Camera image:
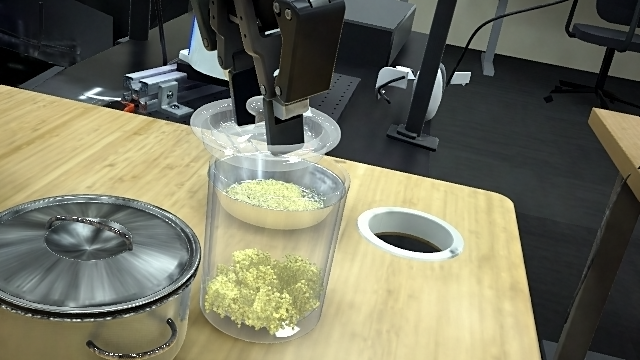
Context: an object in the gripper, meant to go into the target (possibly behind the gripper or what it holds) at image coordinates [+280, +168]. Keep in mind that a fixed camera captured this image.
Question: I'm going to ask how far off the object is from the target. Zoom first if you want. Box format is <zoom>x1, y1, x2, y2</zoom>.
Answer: <zoom>90, 30, 350, 290</zoom>
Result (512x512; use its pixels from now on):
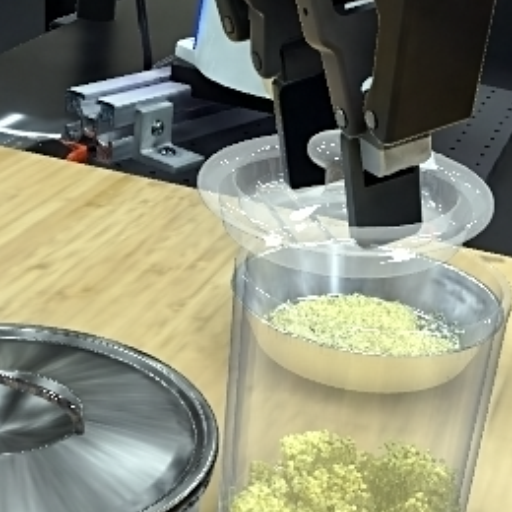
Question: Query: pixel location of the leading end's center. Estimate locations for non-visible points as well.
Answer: (344, 228)
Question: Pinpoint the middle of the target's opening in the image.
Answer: (376, 272)
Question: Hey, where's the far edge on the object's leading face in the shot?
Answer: (351, 185)
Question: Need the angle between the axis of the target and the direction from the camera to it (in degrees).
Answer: 68°
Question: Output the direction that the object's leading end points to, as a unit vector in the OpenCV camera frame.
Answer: [-0.11, 0.89, 0.43]
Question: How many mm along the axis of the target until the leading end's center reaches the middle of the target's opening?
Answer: 9.0 mm
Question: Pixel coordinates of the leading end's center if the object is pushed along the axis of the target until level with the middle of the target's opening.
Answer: (340, 255)
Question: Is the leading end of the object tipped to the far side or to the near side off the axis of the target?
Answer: Far side
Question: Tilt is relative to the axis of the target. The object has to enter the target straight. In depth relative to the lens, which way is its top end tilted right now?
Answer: Toward the lens
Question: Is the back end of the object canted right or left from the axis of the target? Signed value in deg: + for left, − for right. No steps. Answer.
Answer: 2
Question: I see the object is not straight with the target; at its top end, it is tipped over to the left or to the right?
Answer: It is tipped to the left.
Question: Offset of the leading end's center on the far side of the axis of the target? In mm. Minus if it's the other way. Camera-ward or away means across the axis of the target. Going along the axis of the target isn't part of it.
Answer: 9.9
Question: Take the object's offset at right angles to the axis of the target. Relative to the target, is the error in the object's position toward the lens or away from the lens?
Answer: Away from the lens
